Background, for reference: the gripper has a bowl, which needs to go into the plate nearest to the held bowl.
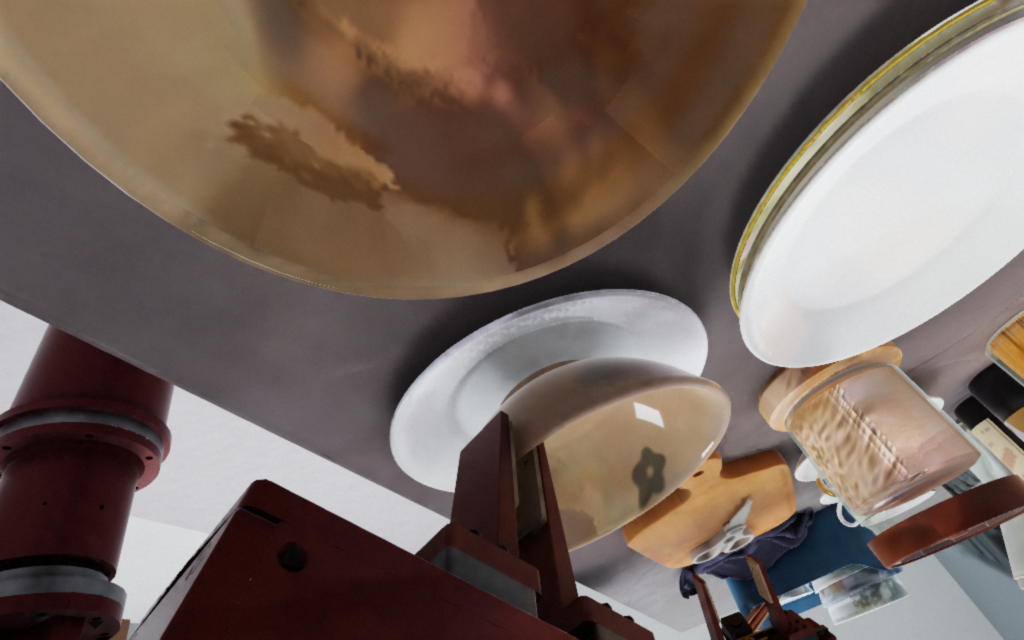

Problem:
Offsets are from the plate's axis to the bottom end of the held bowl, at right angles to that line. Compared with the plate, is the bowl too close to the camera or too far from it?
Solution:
Too close

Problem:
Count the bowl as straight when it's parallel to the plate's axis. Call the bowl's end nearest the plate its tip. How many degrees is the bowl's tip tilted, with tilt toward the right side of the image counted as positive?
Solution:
-6°

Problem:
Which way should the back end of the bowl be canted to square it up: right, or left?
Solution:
It should be canted left.
